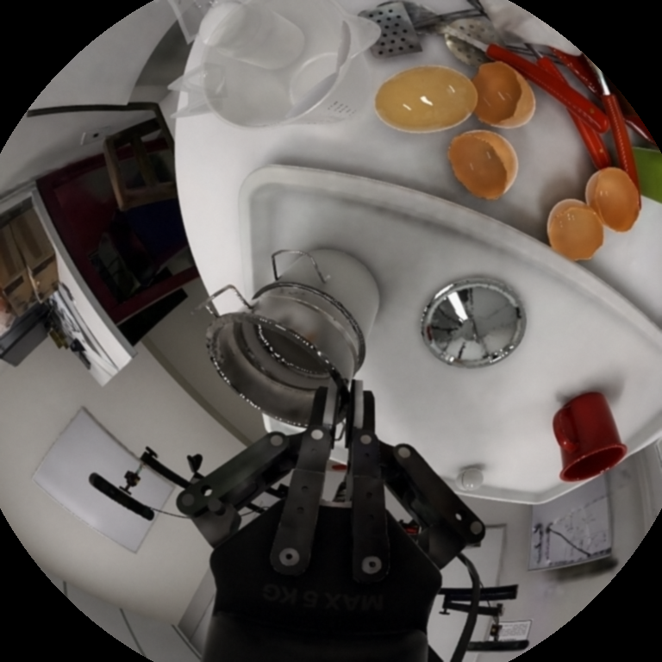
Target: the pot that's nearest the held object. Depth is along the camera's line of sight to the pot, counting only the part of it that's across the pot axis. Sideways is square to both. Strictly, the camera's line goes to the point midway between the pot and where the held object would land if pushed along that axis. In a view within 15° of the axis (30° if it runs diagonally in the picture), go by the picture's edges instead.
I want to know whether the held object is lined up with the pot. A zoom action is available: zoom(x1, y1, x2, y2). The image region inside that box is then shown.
zoom(190, 200, 410, 420)
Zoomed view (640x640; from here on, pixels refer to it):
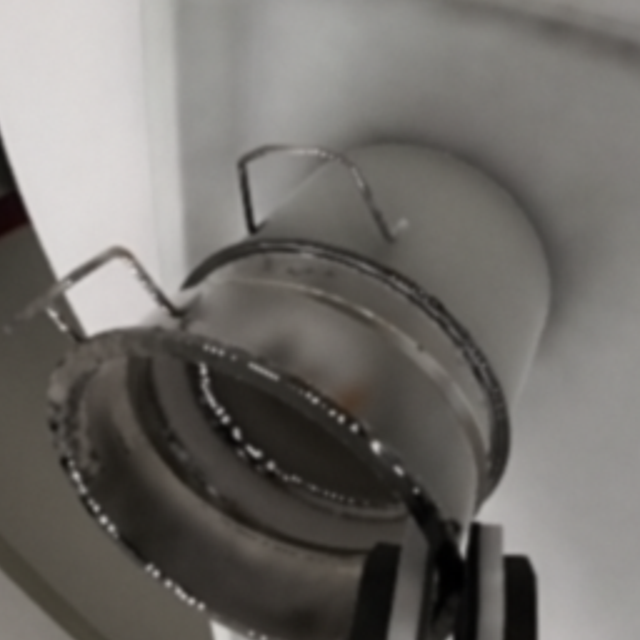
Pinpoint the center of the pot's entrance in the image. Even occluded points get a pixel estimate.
(325, 407)
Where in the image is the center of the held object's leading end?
(329, 395)
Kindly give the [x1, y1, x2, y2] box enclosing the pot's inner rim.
[178, 253, 496, 527]
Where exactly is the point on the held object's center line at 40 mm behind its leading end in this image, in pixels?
(251, 514)
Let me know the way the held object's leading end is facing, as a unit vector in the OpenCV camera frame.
[0.34, -0.61, 0.72]
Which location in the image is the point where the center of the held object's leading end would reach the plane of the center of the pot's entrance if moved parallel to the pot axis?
(335, 387)
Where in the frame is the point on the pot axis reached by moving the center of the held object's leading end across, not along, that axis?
(320, 416)
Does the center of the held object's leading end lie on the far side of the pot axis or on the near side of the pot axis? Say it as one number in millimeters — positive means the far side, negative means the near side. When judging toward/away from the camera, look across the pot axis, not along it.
-8
